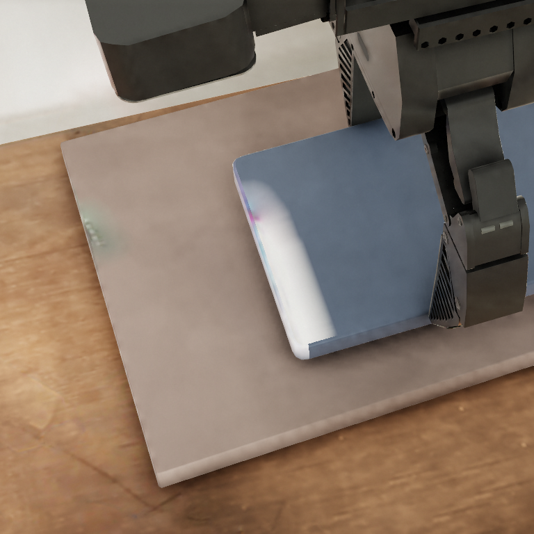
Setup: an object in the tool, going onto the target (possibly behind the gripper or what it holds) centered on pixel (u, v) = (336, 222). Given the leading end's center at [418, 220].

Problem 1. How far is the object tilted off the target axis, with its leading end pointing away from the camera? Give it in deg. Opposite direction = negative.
9
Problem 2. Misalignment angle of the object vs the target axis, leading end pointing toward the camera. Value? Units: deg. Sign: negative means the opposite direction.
-9
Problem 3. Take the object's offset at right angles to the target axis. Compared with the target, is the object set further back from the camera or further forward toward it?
Further forward
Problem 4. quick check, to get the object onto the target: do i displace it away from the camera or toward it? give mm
away from the camera, 10.1 mm
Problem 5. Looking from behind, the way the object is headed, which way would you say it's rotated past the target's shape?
Clockwise.
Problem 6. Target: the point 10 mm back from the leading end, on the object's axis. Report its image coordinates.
[420, 209]
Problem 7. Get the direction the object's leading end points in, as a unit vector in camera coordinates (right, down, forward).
[0.05, 0.50, 0.87]
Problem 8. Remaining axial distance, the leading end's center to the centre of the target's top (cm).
1.53 cm
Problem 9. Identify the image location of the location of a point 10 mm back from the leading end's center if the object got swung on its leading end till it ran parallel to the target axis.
[420, 206]
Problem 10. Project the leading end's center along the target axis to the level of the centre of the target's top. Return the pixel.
[416, 242]
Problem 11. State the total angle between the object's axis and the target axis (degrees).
9 degrees
